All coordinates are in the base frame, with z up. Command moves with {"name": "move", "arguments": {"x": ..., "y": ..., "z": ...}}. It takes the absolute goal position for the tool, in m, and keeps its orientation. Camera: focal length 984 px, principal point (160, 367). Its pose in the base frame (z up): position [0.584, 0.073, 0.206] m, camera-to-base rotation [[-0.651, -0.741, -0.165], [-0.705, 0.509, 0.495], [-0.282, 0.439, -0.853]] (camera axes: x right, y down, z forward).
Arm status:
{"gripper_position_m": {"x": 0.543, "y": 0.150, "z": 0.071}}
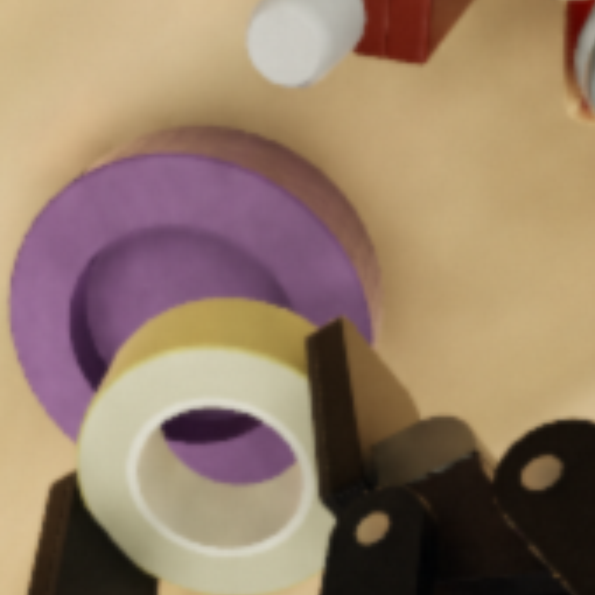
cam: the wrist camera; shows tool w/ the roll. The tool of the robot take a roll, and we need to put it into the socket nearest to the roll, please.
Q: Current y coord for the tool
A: 0.150 m
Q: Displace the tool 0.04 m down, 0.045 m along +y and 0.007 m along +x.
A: {"name": "move", "arguments": {"x": 0.550, "y": 0.195, "z": 0.031}}
